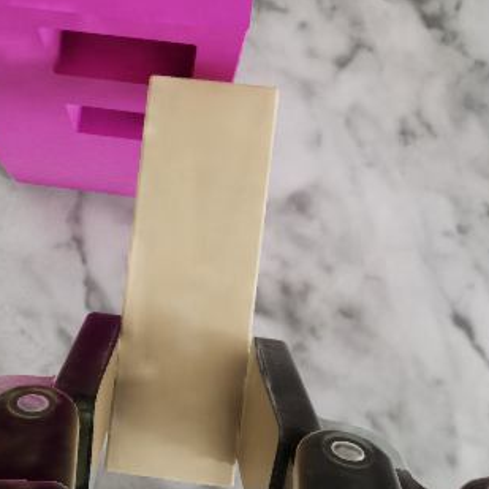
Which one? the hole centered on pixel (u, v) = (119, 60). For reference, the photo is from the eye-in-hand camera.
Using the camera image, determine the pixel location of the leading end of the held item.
(212, 90)
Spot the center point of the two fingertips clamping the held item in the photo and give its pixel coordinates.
(179, 370)
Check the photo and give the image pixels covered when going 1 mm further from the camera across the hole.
2.3
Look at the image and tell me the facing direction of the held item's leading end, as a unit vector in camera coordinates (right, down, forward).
[0.12, -0.99, 0.01]
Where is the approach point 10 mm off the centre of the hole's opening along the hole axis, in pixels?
(112, 107)
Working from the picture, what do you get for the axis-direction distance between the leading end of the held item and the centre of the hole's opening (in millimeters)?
3.5
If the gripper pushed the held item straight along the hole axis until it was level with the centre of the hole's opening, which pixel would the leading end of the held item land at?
(214, 73)
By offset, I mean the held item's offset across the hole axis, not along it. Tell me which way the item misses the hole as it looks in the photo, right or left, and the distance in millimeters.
Right, 19.0 millimeters
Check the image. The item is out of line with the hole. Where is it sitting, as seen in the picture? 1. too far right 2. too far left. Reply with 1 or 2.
1
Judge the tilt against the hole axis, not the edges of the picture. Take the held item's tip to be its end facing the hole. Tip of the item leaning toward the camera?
Yes
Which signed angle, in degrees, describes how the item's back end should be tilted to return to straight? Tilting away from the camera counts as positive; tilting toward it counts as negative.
-9°
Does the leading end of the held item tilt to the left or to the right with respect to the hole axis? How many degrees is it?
1° left
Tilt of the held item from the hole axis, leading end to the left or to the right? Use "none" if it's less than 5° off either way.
none
